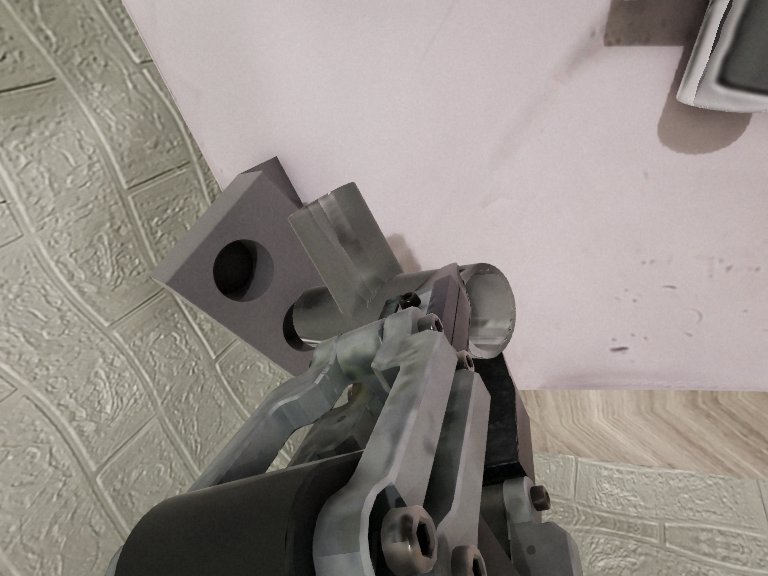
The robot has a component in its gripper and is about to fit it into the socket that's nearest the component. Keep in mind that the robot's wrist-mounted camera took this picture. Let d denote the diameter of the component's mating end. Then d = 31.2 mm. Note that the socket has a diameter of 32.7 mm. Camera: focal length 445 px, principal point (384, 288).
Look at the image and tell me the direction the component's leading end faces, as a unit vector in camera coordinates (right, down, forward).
[-0.62, 0.07, 0.78]
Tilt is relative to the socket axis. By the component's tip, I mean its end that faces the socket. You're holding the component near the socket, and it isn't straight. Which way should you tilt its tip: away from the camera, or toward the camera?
toward
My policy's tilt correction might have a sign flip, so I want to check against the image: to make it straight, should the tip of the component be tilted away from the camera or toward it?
The tip should be tilted toward the camera.
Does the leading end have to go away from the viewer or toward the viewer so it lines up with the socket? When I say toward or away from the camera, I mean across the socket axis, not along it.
away
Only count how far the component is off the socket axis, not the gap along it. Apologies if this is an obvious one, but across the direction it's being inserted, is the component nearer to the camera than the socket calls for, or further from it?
nearer
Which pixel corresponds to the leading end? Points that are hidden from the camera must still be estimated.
(319, 316)
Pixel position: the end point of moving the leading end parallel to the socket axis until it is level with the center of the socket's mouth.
(289, 306)
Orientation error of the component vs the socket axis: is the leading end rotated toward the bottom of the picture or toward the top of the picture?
down
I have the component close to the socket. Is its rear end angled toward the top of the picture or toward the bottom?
Top
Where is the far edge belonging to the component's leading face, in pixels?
(344, 325)
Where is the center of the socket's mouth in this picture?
(308, 324)
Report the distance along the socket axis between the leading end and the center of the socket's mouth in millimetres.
32.1 mm
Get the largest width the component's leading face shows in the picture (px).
61 px
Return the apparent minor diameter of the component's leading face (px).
53 px
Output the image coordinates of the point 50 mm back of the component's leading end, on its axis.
(380, 314)
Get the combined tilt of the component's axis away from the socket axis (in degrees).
12°
